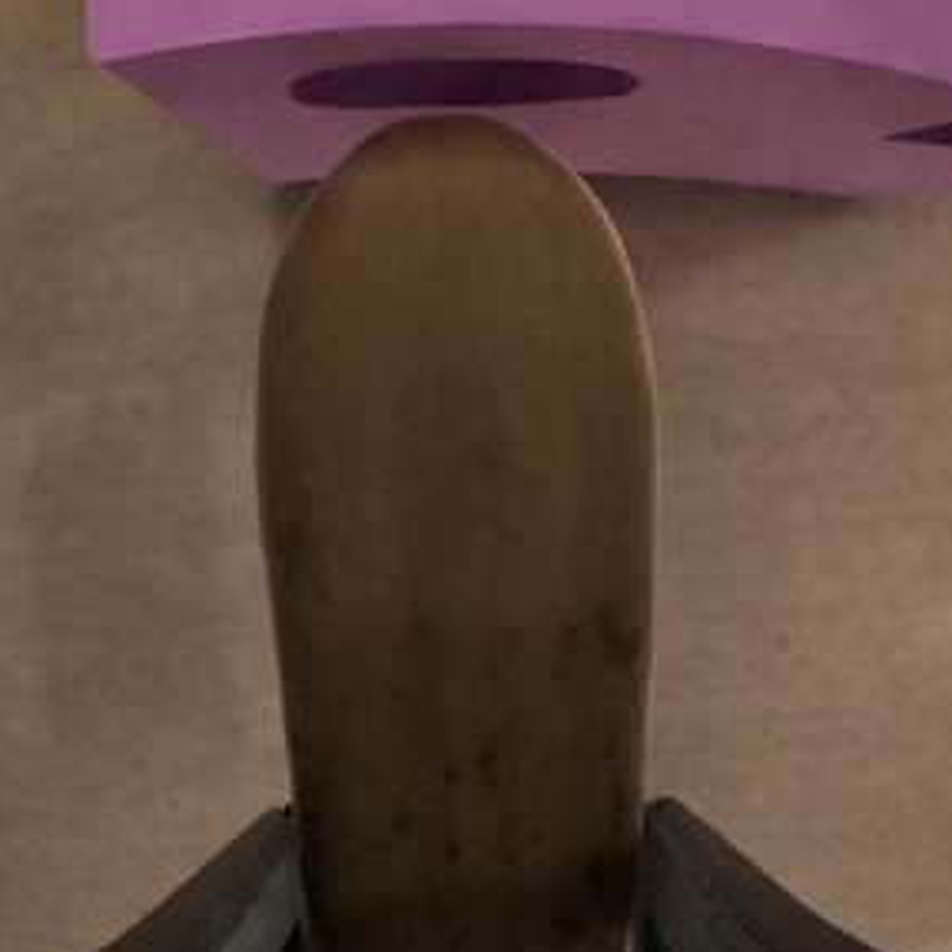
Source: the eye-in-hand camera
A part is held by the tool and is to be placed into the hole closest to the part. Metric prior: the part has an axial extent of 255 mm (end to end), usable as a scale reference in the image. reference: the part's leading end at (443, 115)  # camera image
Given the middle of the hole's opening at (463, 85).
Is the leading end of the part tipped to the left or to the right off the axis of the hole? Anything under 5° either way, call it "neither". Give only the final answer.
neither
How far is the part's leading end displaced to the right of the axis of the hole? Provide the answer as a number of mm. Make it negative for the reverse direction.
-2.0
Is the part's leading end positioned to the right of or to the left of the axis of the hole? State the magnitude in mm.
2.0 mm left
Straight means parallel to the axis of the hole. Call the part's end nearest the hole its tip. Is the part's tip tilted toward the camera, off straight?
No.
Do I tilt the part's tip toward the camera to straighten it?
Yes.
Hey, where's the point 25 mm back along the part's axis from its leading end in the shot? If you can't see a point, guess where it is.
(455, 376)
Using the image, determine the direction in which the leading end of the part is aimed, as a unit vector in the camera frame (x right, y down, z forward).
[-0.04, -0.93, -0.36]
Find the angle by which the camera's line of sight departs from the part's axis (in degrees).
75
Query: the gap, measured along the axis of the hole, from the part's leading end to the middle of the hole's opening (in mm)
3.4
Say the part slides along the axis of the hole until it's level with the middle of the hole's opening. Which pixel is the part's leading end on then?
(442, 81)
